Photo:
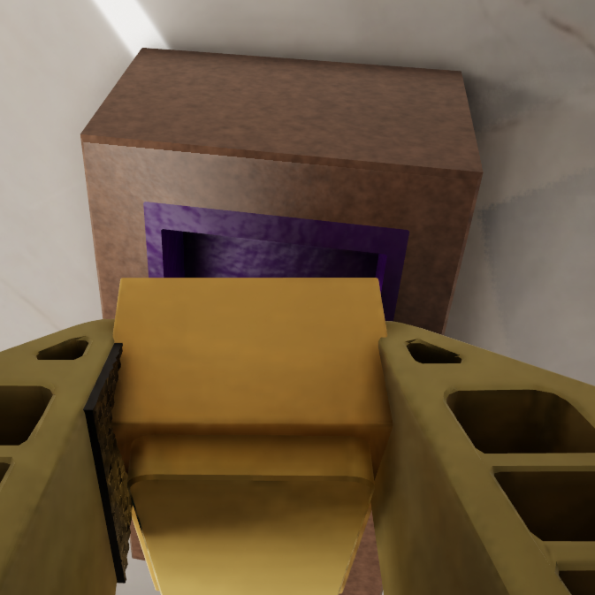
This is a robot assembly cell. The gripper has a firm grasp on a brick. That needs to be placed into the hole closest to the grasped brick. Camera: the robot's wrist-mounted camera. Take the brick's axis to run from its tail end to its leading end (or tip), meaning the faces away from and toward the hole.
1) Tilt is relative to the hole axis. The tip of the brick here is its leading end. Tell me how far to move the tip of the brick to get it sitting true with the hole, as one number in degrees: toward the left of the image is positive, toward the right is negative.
-11°
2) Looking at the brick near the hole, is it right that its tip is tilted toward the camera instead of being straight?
Yes
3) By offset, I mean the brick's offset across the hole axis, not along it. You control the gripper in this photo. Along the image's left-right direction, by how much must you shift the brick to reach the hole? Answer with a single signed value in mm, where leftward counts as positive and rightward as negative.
-2.3 mm
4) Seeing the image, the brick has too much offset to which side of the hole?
The left
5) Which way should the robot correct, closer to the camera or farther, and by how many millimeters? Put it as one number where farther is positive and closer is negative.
+14.4 mm
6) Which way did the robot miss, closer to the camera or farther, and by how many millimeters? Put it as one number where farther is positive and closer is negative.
-14.4 mm
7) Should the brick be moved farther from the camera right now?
Yes
